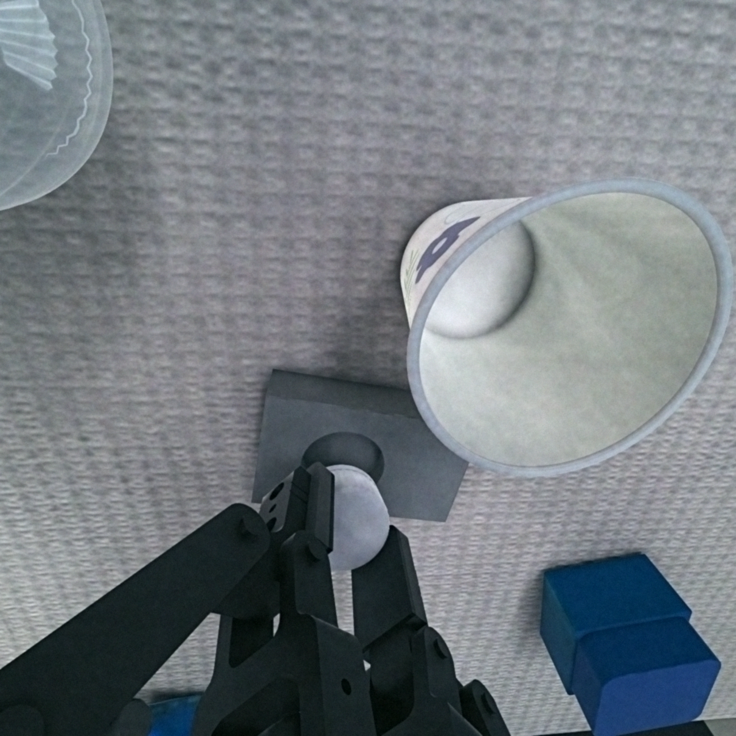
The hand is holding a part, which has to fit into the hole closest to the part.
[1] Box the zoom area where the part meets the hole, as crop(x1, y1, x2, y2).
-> crop(250, 400, 430, 580)
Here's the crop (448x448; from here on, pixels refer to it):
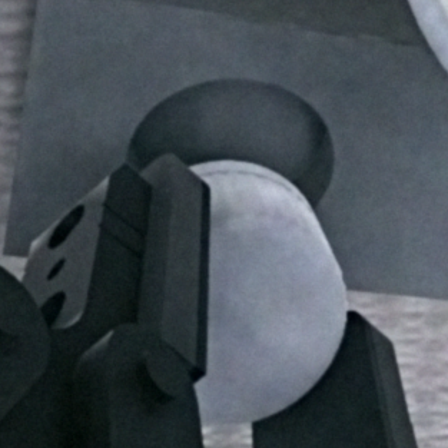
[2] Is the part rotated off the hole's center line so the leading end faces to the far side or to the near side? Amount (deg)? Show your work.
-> Leading end at [217, 259]
10 mm back along its center line: [228, 295]
If it were straight, that would be at [219, 311]
The difference has a component of 13.1 px to the near side
At about 5.2 px/mm, that's 13.1 / 5.2 = 2.5 mm
Its rear end leans asin(2.5 / 10) = 14° that way, so its leading end points to the far side
Answer: far side, 14°
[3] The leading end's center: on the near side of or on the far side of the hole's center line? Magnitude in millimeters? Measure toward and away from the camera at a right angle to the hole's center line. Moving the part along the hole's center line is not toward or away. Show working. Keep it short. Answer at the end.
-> Leading end at [217, 259], hole at [230, 165]
Gap along the axis ≈ 19.4 mm
Pushed straight in, it lands at [215, 175]
Its miss has a component of 8.8 px to the far side
Scale that way ≈ 4.74 px/mm
Offset = 8.8 / 4.74 = 1.9 mm
Answer: far side, 1.9 mm
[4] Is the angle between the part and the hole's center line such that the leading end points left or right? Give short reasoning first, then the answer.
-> Leading end at [217, 259]
10 mm back along its center line: [228, 295]
If it were straight, that would be at [219, 311]
The difference has a component of 9.6 px right
At about 7.08 px/mm, that's 9.6 / 7.08 = 1.4 mm
Its rear end leans asin(1.4 / 10) = 8° that way, so its leading end points left
Answer: left
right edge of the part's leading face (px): [320, 245]
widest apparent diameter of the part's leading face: 216 px
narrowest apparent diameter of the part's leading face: 189 px
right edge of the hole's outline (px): [334, 159]
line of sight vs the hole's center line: 39°
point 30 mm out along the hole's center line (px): [238, 303]
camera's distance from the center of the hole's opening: 17.7 cm
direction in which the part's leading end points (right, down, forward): [-0.22, -0.18, 0.96]
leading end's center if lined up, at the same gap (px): [235, 249]
